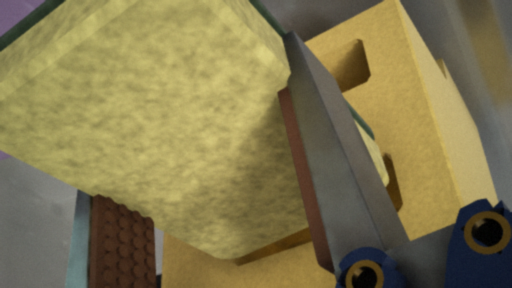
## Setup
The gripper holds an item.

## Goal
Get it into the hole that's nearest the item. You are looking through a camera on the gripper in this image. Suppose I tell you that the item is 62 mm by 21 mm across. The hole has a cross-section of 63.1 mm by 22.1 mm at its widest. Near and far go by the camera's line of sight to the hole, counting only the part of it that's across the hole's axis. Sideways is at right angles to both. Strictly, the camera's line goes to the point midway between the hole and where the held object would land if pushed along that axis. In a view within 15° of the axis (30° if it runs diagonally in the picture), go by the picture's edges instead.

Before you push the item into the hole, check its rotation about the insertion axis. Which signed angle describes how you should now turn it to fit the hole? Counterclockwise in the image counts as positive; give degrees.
-5°
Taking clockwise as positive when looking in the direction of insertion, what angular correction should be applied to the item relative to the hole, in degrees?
5°
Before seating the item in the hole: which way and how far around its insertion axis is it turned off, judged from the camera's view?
counterclockwise 5°
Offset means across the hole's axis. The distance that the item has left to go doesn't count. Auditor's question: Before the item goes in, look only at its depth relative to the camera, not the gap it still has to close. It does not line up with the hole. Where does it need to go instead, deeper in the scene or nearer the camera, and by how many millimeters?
Deeper in the scene, 2.1 mm
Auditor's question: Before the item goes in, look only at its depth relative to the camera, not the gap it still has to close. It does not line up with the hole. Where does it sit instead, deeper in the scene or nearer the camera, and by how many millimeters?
Nearer the camera, 2.1 mm
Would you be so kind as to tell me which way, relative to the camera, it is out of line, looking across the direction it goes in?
Toward the camera
